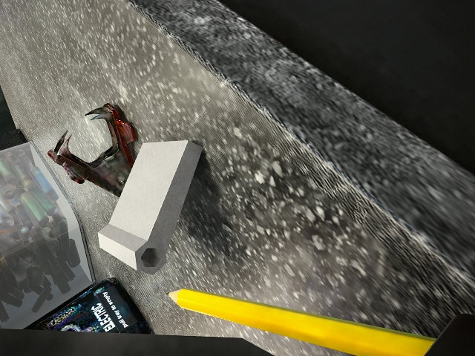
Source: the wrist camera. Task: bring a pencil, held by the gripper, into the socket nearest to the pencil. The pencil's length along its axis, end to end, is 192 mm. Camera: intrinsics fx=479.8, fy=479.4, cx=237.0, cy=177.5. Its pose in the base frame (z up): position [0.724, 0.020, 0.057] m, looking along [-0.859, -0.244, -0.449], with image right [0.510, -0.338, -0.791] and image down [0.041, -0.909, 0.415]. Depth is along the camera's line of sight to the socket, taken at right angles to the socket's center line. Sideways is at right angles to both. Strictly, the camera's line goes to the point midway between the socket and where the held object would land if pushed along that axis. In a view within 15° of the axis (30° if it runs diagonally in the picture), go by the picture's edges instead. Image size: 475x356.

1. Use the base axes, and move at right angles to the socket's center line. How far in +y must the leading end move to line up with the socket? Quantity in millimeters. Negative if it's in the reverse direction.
7

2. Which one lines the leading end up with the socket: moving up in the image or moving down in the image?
up

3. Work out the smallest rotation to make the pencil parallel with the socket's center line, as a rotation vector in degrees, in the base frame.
[0, -9, -3]

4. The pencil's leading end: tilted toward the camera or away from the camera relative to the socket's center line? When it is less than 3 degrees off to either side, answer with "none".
none

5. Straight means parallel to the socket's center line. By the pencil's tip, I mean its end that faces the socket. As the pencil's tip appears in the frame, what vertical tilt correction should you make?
Tip tilted up

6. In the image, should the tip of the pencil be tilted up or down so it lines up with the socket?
up

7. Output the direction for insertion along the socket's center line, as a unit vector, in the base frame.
[-1.00, 0.00, 0.00]
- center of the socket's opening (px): (151, 257)
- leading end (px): (166, 293)
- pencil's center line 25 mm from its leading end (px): (203, 302)
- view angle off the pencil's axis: 30.4 degrees
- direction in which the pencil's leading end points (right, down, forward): [-0.61, 0.07, 0.79]
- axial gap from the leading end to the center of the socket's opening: 25 mm
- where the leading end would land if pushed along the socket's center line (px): (143, 278)
